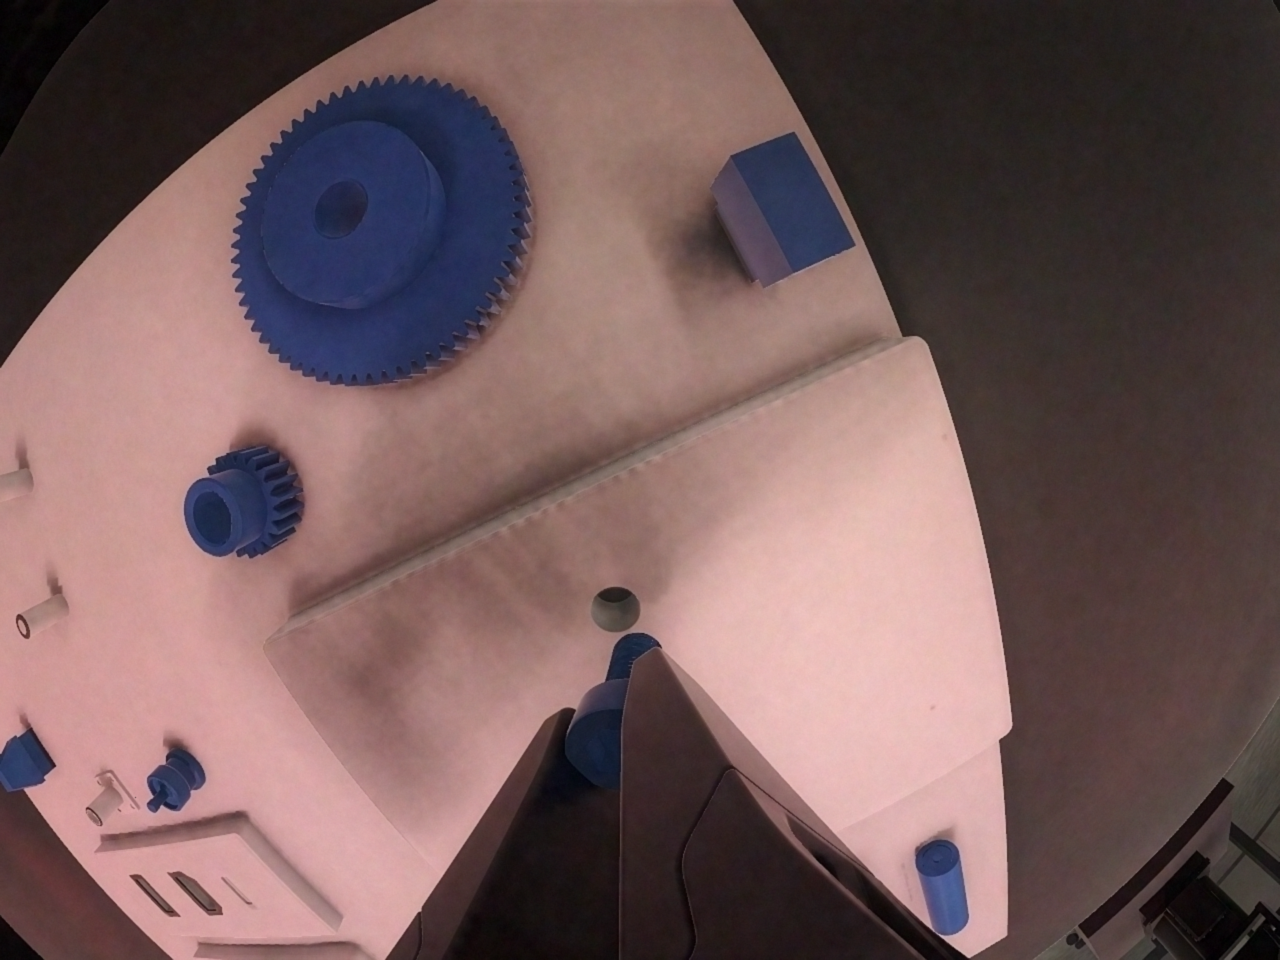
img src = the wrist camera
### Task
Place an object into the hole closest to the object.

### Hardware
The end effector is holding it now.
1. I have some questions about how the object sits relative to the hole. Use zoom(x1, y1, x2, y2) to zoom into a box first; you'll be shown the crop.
zoom(550, 560, 710, 720)
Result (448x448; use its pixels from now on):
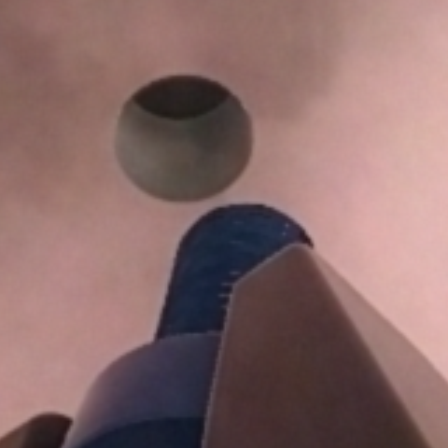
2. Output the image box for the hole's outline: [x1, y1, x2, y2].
[115, 77, 252, 202]
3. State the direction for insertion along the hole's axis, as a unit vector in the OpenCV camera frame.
[-0.06, -0.19, 0.98]
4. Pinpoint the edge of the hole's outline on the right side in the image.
(252, 134)
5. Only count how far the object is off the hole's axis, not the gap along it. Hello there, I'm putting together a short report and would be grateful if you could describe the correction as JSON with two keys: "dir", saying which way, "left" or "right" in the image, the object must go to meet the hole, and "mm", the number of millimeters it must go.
{"dir": "left", "mm": 3.2}
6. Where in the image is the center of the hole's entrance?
(183, 140)
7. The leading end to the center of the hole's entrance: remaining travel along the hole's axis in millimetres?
11.8 mm
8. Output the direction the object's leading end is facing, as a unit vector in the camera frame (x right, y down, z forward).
[0.08, -0.15, 0.99]
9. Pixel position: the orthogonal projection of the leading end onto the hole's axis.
(188, 221)
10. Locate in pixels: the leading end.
(247, 262)
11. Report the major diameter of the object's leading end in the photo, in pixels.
141
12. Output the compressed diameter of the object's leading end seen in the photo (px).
122
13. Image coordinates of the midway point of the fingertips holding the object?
(203, 418)
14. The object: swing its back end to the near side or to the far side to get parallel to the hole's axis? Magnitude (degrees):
3° to the far side
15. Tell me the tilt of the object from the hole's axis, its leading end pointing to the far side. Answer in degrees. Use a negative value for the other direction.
3
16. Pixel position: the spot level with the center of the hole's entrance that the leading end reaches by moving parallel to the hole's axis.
(236, 178)
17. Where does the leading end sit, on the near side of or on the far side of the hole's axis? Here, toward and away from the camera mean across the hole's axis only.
Far side
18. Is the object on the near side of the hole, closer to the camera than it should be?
No
